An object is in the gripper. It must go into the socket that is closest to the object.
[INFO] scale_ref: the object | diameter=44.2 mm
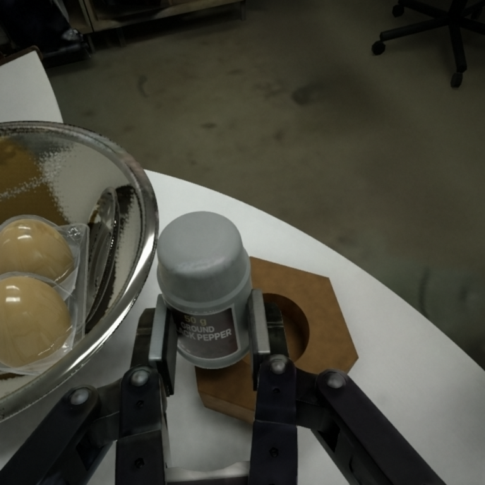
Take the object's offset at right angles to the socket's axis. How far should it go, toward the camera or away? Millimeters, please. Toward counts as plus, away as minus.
-6.9 mm
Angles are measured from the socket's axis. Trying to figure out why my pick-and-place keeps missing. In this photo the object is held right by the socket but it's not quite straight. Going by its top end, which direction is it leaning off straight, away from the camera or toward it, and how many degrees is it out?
Away from the camera, 4°
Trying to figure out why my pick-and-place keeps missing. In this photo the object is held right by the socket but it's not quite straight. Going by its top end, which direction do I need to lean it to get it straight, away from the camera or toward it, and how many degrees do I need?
Toward the camera, 4°
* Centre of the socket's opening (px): (268, 329)
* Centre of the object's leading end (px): (214, 326)
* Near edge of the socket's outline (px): (272, 370)
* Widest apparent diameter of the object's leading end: 89 px
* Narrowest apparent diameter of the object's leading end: 79 px
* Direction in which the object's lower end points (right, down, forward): [0.03, 0.63, 0.78]
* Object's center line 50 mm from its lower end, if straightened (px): (205, 276)
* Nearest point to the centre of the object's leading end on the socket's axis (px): (270, 311)
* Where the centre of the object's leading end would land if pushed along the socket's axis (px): (218, 343)
